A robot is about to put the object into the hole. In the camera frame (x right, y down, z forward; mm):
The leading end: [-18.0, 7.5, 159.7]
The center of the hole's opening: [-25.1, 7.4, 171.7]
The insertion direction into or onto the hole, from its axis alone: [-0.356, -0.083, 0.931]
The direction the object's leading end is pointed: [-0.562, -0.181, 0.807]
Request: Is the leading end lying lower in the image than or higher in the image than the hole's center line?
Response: Higher
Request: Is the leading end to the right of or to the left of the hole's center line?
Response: Right
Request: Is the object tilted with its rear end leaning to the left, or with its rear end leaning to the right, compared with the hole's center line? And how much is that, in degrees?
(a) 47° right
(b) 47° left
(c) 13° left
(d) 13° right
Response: d
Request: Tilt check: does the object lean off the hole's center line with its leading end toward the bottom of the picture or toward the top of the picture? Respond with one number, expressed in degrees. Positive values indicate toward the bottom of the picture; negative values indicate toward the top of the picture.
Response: -6
